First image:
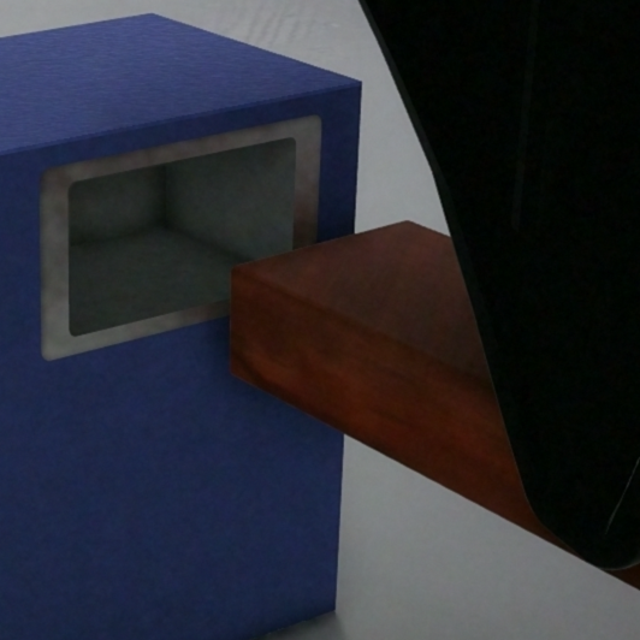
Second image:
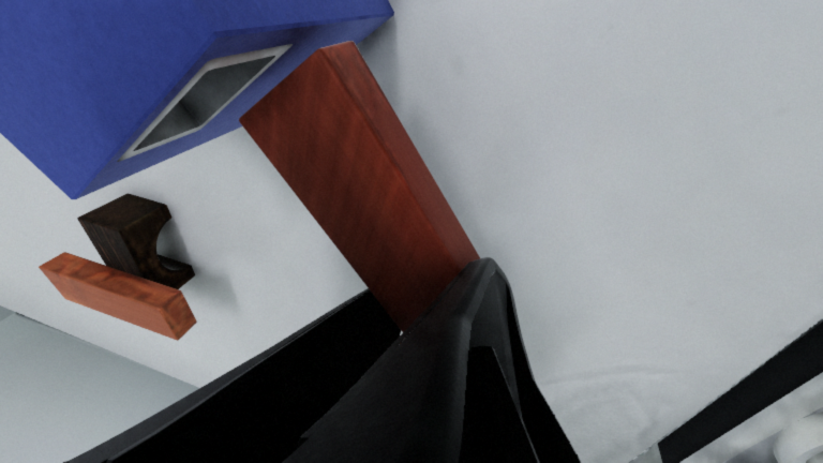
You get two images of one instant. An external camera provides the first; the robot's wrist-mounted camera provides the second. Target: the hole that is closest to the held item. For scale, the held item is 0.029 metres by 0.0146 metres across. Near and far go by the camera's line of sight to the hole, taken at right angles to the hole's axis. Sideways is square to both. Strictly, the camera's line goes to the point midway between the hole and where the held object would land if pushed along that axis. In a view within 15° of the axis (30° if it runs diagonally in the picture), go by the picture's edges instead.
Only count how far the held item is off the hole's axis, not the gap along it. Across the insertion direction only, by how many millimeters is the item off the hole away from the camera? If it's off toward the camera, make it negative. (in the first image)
+19.4 mm
